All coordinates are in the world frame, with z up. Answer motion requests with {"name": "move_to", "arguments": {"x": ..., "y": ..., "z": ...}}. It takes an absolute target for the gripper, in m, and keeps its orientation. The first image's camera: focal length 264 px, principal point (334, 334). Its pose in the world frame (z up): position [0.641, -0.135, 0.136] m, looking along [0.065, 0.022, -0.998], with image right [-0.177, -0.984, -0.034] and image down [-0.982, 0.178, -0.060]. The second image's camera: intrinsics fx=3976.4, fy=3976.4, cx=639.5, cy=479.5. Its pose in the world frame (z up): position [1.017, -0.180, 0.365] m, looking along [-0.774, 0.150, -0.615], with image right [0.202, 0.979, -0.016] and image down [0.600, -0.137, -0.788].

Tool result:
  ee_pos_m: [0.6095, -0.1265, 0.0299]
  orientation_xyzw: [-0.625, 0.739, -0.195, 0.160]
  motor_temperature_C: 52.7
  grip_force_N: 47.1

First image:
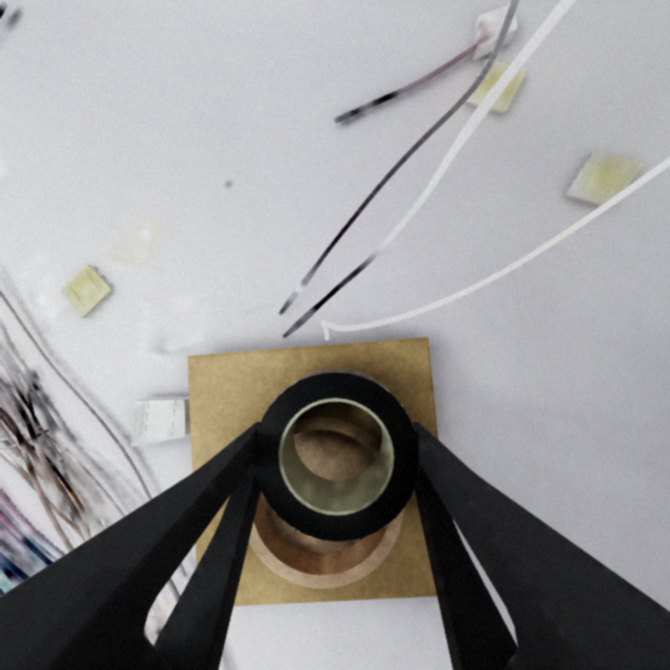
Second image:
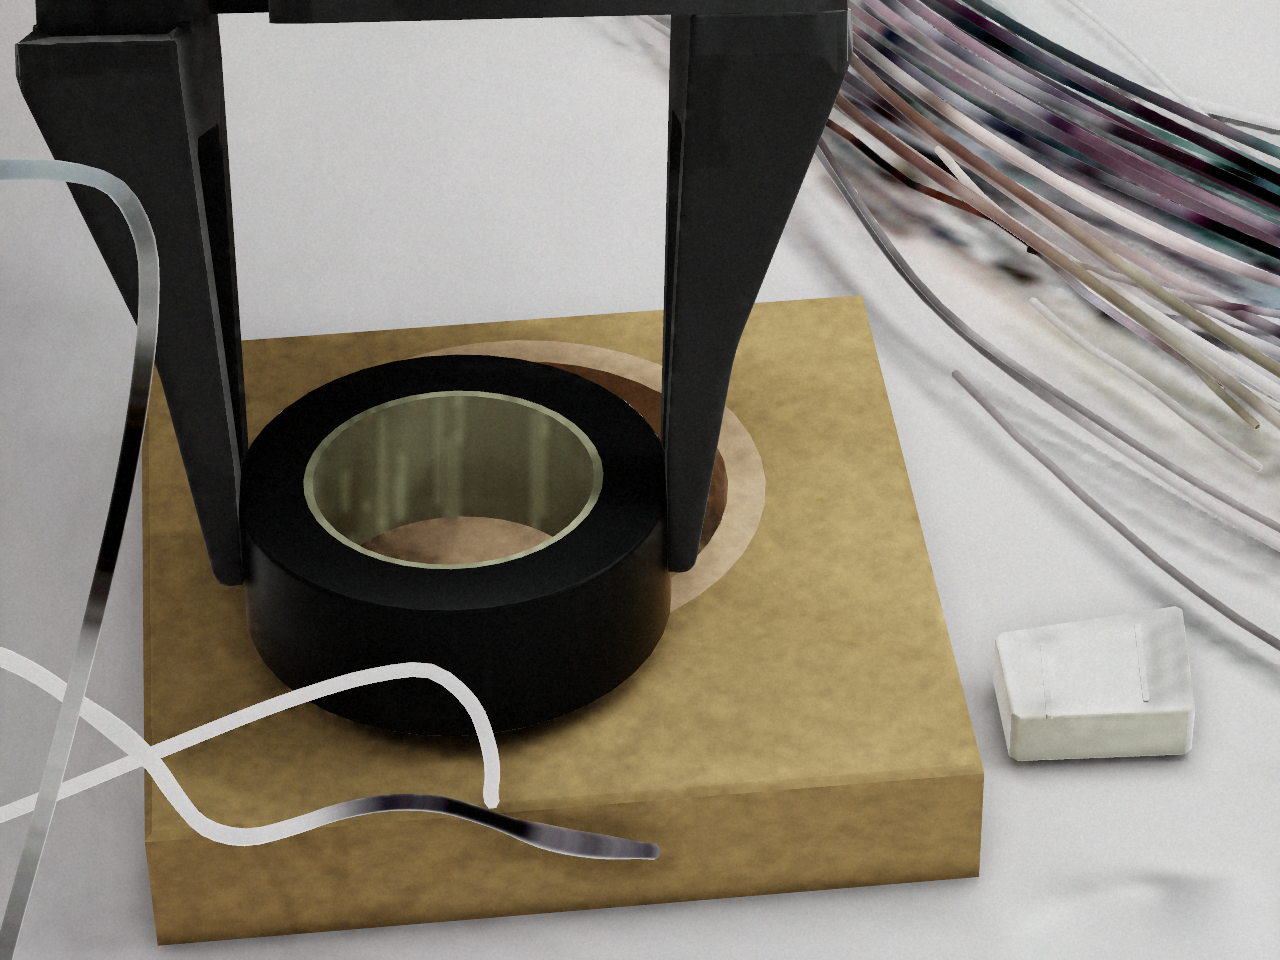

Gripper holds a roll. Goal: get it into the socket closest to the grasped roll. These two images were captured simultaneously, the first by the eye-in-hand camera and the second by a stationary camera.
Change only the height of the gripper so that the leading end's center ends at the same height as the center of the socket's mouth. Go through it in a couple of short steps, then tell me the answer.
Now at [0.6095, -0.1265, 0.0299]
Move by [0.0000, 0.0000, -0.0032]
x: 0.6095 + 0.0000 = 0.6095
y: -0.1265 + 0.0000 = -0.1265
z: 0.0299 - 0.0032 = 0.0267
So: {"name": "move_to", "arguments": {"x": 0.6095, "y": -0.1265, "z": 0.0267}}

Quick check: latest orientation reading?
[-0.625, 0.739, -0.195, 0.160]

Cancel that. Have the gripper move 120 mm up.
{"name": "move_to", "arguments": {"x": 0.6095, "y": -0.1265, "z": 0.1499}}
